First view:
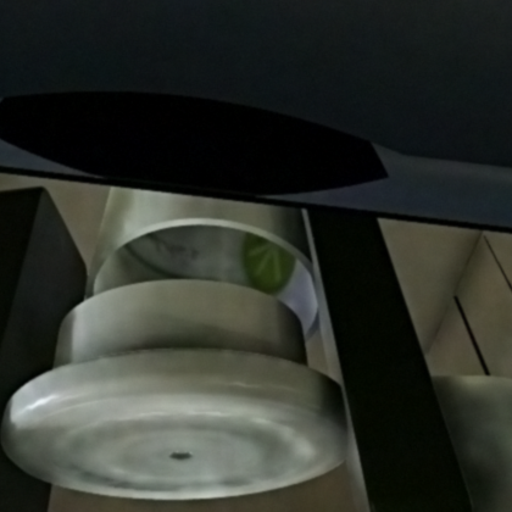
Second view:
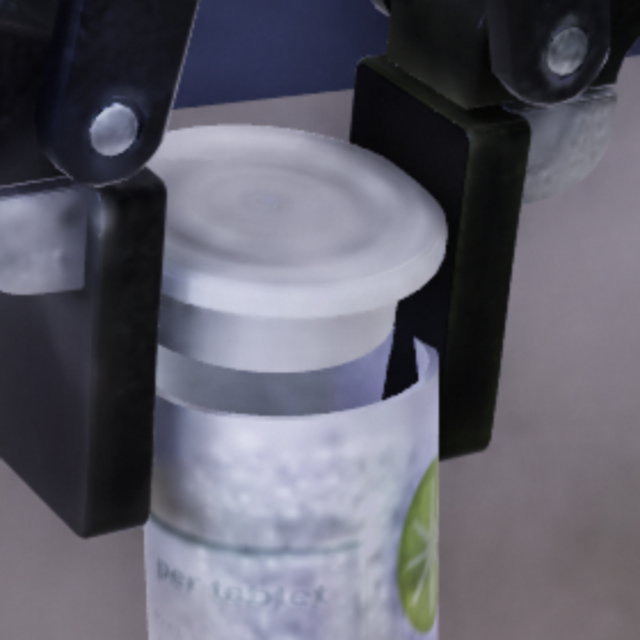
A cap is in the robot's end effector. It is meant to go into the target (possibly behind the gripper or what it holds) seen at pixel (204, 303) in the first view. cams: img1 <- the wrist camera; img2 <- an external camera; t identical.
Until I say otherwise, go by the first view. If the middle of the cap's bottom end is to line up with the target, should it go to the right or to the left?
Right
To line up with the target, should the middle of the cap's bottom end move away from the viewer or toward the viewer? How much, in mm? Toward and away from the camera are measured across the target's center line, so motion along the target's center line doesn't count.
2 mm away
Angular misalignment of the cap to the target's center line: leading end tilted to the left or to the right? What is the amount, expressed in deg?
4° left
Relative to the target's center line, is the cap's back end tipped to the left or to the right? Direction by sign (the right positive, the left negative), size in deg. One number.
4
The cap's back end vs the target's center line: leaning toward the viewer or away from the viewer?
Away
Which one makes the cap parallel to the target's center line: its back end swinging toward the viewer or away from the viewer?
Toward
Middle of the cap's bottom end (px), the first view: (181, 340)
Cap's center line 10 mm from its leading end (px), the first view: (181, 445)
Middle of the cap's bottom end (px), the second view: (255, 301)
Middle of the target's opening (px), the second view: (287, 361)
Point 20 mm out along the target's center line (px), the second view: (283, 167)
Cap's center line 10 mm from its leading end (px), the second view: (265, 210)
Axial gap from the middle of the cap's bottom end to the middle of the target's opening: 6 mm
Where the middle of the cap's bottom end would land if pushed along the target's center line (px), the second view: (257, 358)
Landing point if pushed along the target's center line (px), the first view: (185, 293)
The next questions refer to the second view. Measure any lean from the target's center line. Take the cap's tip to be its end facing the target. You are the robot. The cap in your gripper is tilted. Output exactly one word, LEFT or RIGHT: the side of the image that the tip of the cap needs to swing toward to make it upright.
RIGHT
